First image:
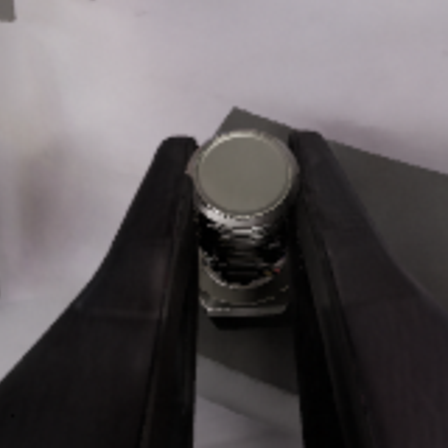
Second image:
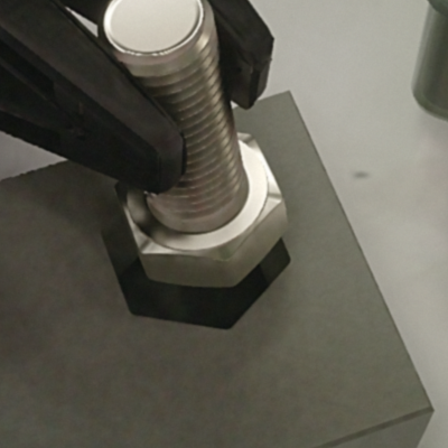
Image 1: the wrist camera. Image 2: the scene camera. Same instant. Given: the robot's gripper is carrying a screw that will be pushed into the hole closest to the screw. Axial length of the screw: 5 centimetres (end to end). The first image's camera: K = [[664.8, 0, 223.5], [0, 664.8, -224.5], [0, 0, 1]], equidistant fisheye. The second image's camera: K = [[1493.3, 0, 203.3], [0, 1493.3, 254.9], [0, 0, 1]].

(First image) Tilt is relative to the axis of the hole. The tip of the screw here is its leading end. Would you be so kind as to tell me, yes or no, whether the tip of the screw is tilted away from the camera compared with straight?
Yes
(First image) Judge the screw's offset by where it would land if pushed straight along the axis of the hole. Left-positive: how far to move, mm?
-2 mm
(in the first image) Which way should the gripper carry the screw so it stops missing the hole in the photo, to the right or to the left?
It should carry it to the right.
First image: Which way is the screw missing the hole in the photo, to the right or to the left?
It's missing it to the left.
